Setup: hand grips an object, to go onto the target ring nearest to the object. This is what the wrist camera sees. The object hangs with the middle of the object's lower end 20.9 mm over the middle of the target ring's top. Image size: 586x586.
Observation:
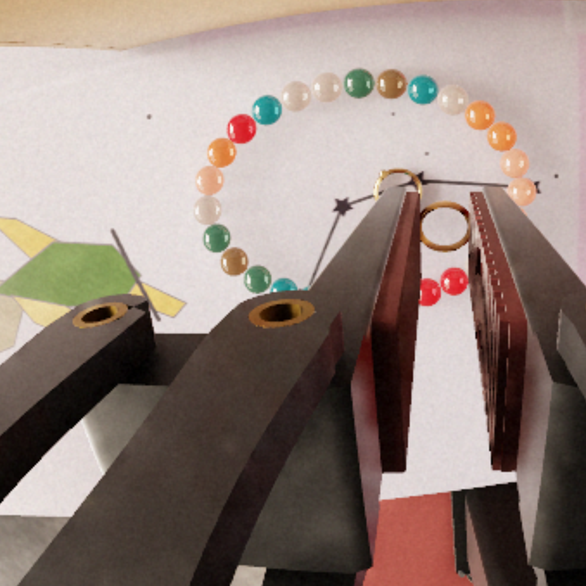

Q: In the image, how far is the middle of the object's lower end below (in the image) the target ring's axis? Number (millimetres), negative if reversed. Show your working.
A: Leading end at [446, 223], target ring at [397, 191]
Gap along the axis ≈ 20.9 mm
Pushed straight on, it lands at [434, 204]
Its miss has a component of 14.2 px toward the bottom of the picture
Scale that way ≈ 3.78 px/mm
Offset = 14.2 / 3.78 = 3.8 mm
=> 3.8

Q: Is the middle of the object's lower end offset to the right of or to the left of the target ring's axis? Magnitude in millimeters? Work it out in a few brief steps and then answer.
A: Leading end at [446, 223], target ring at [397, 191]
Gap along the axis ≈ 20.9 mm
Pushed straight on, it lands at [434, 204]
Its miss has a component of 37.7 px to the right
Scale that way ≈ 3.87 px/mm
Offset = 37.7 / 3.87 = 9.7 mm
=> right, 9.7 mm

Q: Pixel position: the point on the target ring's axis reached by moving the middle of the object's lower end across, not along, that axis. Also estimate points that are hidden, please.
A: [402, 208]
